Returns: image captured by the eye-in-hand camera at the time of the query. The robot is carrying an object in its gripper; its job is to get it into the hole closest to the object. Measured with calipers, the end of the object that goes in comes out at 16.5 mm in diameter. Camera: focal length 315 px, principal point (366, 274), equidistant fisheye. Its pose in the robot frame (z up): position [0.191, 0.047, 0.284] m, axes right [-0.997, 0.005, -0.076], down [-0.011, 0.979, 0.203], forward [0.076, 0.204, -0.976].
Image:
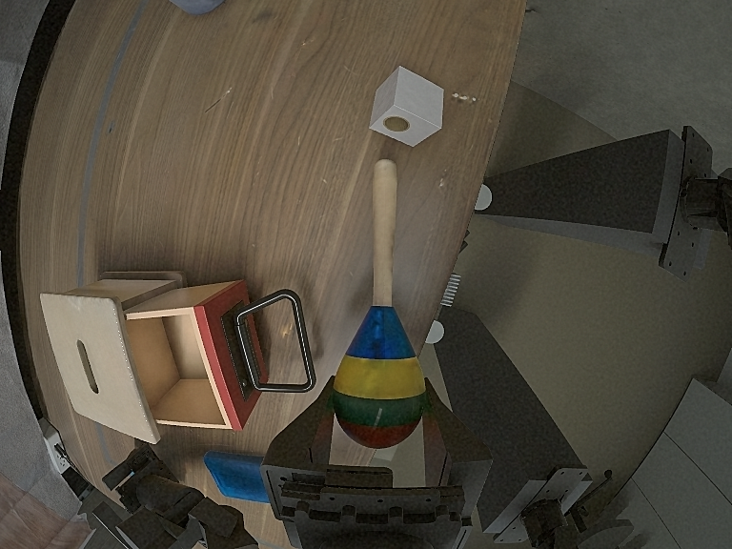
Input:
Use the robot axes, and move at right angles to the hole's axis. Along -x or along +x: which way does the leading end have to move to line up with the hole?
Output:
-x
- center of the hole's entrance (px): (396, 124)
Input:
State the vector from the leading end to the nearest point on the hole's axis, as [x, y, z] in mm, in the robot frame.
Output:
[-4.0, -0.5, 2.8]
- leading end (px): (385, 162)
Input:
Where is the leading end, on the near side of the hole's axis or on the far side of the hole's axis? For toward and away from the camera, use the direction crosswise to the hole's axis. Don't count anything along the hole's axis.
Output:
far side
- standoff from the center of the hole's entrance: 32.4 mm
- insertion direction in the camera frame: [0.15, -0.98, 0.13]
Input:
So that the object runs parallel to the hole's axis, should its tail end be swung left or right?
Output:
left
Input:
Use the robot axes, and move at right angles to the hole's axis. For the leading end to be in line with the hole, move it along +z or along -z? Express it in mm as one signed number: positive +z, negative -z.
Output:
2.8
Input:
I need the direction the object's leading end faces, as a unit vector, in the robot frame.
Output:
[-0.01, -0.94, -0.33]
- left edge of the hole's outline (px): (384, 122)
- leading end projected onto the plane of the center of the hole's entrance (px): (390, 125)
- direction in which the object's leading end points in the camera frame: [0.03, -0.99, 0.13]
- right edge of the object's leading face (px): (395, 162)
